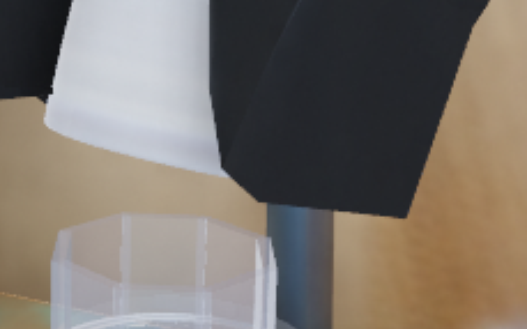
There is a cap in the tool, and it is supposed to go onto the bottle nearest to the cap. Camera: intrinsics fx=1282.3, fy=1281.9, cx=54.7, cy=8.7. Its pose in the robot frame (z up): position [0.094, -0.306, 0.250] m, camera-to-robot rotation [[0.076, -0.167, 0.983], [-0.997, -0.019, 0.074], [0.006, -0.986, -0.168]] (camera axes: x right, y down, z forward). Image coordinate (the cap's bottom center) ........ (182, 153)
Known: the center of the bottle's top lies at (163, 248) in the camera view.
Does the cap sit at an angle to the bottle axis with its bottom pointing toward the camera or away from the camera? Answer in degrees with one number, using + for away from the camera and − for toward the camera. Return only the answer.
-10
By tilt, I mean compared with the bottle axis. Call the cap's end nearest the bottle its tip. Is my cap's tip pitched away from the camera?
No.
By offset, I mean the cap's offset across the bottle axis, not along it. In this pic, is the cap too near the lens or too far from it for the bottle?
Too far
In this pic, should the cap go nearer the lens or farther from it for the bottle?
Nearer
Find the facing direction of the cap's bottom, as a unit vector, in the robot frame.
[-0.17, 0.19, -0.97]
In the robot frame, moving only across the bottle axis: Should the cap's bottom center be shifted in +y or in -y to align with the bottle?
+y
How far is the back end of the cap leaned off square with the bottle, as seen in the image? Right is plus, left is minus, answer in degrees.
11°
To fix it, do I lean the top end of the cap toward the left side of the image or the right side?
Left side
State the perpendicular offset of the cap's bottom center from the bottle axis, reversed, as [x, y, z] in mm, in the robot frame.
[-1.7, 1.8, 0.0]
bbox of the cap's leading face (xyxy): [43, 121, 324, 189]
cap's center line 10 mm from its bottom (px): (202, 59)
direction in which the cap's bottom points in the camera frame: [-0.21, 0.98, 0.01]
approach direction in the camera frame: [-0.01, 0.99, 0.17]
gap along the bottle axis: 9.9 mm
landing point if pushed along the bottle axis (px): (180, 243)
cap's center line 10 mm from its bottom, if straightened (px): (184, 59)
